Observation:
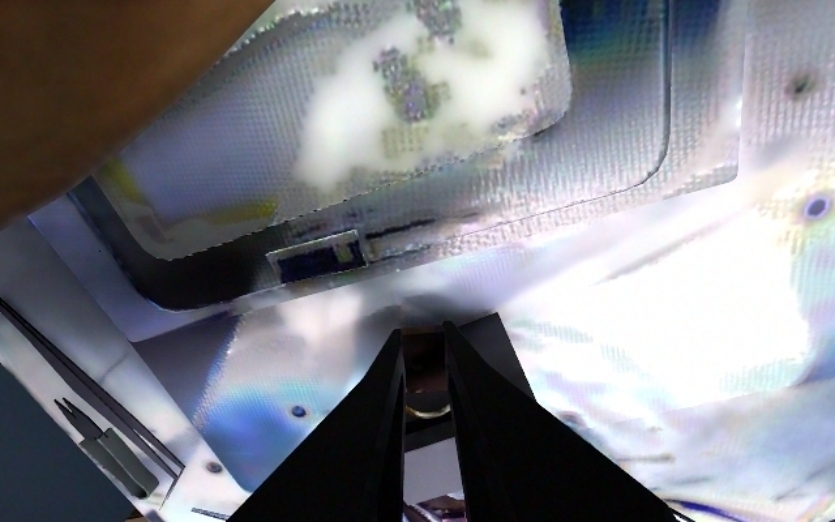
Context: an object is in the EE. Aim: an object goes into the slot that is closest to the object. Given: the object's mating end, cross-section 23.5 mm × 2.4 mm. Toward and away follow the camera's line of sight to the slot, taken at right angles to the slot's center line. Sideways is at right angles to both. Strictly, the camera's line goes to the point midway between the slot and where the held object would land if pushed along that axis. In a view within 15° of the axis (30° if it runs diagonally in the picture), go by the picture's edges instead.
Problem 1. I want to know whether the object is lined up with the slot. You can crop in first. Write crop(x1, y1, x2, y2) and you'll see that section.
crop(340, 290, 530, 480)
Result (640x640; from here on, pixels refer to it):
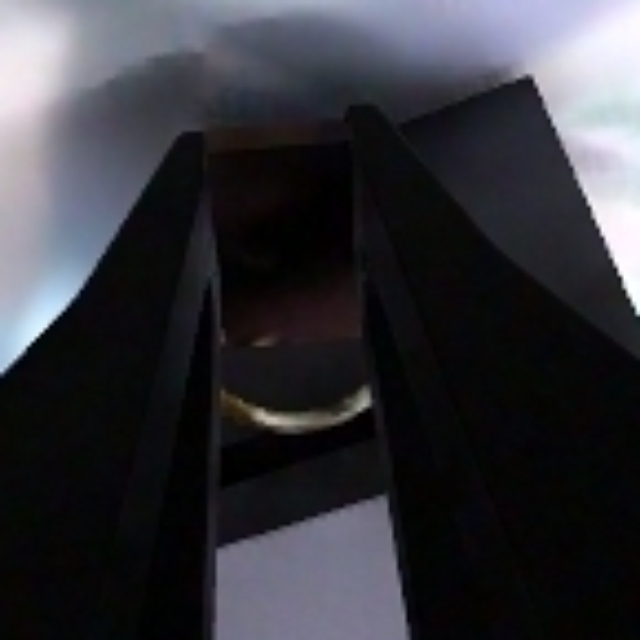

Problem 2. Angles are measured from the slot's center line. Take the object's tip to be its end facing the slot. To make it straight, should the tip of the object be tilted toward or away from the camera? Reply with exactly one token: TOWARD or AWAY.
TOWARD

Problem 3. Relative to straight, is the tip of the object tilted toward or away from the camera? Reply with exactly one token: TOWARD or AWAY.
AWAY

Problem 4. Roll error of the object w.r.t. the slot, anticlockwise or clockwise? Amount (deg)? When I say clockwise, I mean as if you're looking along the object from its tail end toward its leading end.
Anticlockwise, 1°

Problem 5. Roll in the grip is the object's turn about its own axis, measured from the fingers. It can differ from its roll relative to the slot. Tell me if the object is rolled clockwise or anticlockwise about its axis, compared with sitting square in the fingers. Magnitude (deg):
Anticlockwise, 1°

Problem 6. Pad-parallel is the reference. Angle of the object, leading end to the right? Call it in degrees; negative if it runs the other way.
+1

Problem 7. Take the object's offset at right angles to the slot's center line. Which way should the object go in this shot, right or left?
It should go left.

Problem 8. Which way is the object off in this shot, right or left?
It's off to the right.

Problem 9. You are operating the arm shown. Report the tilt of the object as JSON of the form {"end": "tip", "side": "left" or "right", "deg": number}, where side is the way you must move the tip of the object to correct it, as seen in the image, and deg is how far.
{"end": "tip", "side": "right", "deg": 16}

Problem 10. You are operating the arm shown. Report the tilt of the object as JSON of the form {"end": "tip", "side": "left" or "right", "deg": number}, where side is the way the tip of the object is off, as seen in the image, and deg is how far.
{"end": "tip", "side": "left", "deg": 16}
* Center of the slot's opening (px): [281, 447]
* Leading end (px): [300, 429]
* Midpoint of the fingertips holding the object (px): [279, 163]
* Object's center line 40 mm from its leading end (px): [280, 184]
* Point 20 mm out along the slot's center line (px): [210, 334]
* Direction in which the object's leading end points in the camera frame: [0.07, 0.88, 0.47]
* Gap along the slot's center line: 3 mm
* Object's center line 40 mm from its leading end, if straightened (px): [151, 183]
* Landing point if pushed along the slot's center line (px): [310, 445]
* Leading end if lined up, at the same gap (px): [271, 431]
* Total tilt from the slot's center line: 22°
